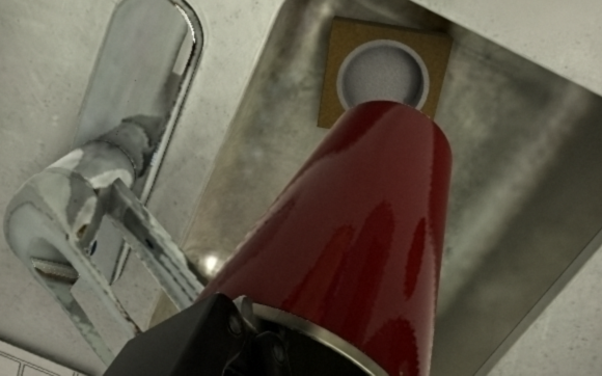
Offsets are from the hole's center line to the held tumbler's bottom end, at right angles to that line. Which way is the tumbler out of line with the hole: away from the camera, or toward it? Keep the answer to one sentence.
It is out of line toward the camera.
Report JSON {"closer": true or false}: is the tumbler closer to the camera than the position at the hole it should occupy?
{"closer": true}
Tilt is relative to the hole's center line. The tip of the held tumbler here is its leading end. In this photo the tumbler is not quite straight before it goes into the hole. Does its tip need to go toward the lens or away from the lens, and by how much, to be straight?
Away from the lens, 10.9°
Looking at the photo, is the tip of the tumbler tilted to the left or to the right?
To the right.
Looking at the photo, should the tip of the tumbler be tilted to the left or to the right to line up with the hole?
To the left.
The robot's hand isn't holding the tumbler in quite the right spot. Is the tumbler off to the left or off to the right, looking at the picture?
It's off to the right.
